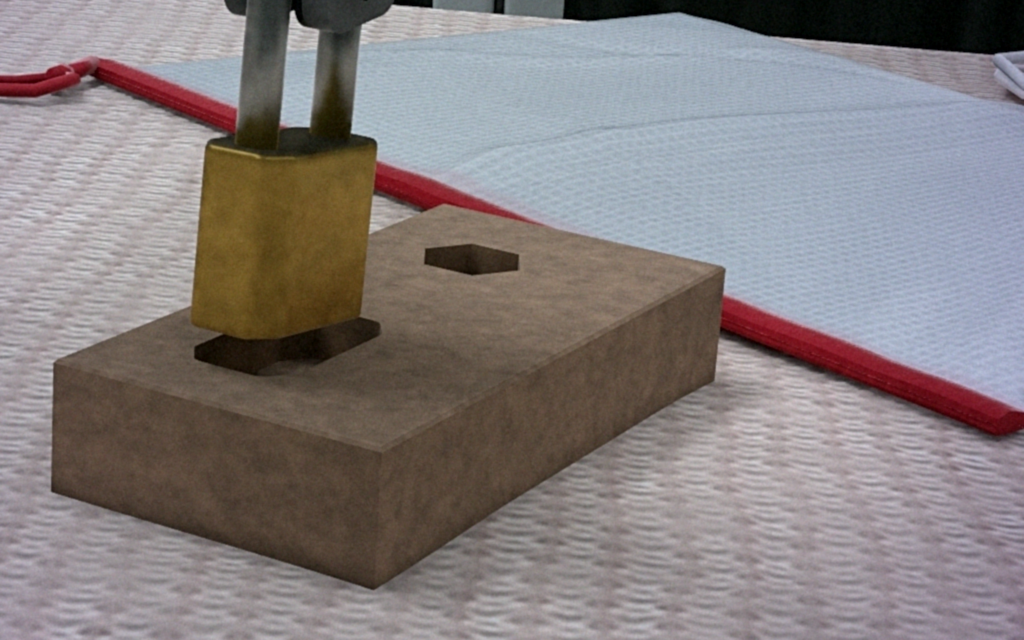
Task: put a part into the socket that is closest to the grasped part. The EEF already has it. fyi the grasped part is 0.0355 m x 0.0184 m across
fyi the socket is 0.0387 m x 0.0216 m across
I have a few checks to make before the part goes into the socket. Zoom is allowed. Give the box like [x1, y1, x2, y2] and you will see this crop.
[20, 0, 530, 510]
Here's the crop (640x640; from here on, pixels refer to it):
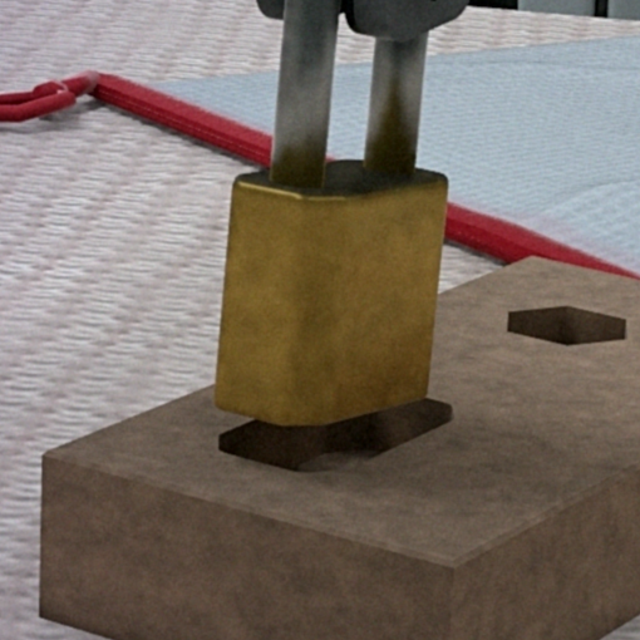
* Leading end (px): [322, 400]
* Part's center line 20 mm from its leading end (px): [335, 258]
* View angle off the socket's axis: 71°
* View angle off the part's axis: 76°
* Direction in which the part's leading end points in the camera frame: [-0.11, 0.97, 0.23]
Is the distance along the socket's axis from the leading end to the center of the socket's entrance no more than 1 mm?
No
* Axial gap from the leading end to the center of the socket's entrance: 5.2 mm
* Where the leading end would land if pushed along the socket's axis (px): [320, 435]
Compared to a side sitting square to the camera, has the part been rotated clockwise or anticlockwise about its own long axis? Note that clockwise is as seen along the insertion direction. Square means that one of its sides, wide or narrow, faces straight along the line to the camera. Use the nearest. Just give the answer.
Clockwise
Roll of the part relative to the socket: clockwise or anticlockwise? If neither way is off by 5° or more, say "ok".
ok
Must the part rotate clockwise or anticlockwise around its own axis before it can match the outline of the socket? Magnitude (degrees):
1° anticlockwise
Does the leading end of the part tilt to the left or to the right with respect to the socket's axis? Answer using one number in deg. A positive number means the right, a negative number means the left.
-3
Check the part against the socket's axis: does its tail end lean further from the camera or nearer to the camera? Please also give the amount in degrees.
5° further
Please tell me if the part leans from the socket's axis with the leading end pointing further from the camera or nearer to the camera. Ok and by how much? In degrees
5° nearer
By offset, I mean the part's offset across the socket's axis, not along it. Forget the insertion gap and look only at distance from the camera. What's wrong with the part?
Too close to the camera.
